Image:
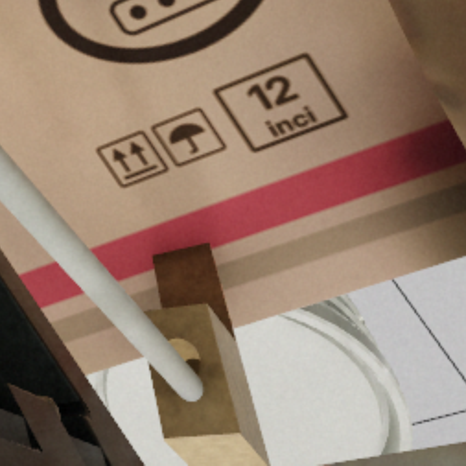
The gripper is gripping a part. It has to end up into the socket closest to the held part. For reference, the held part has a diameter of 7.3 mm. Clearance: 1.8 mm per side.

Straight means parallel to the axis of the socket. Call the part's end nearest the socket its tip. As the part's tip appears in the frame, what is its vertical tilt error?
Tip tilted up
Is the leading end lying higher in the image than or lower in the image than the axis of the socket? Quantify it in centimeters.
lower, 0.69 cm
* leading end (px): [188, 385]
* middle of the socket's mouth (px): [180, 359]
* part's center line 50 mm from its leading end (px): [132, 322]
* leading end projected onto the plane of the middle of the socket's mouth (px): [190, 387]
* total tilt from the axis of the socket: 3°
